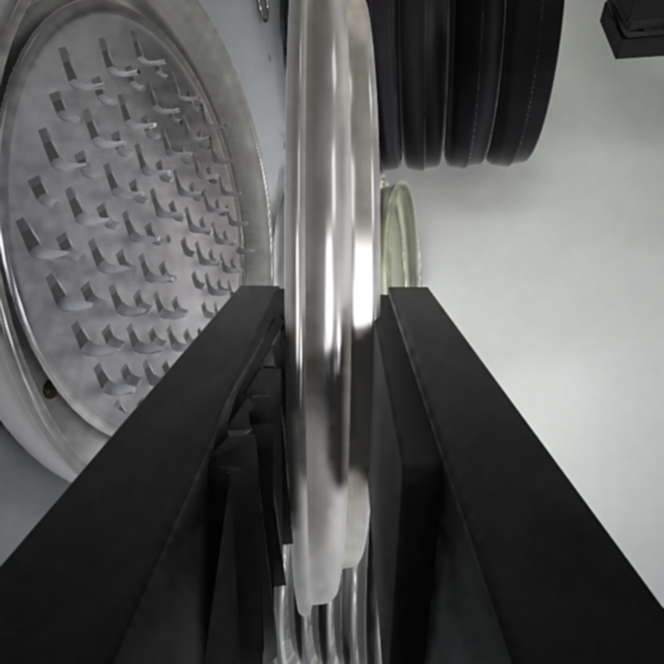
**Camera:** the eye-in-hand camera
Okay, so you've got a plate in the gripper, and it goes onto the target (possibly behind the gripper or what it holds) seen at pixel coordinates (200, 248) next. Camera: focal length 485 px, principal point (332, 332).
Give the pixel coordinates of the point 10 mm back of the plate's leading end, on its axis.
(341, 292)
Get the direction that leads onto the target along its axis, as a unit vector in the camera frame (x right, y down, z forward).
[-0.98, -0.01, 0.18]
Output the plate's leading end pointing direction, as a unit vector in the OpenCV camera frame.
[-1.00, 0.00, -0.02]
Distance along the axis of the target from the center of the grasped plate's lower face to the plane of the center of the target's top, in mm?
33.1 mm
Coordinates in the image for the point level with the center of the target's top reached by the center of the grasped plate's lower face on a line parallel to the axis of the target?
(191, 292)
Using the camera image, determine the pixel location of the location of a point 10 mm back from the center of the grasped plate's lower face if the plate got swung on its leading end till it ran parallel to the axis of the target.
(341, 291)
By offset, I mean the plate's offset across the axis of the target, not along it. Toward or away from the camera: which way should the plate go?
Away from the camera
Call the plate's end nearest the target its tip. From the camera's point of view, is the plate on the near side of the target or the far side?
The near side.
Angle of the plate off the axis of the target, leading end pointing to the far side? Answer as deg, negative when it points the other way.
-12
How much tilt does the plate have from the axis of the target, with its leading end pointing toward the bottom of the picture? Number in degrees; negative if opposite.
-1
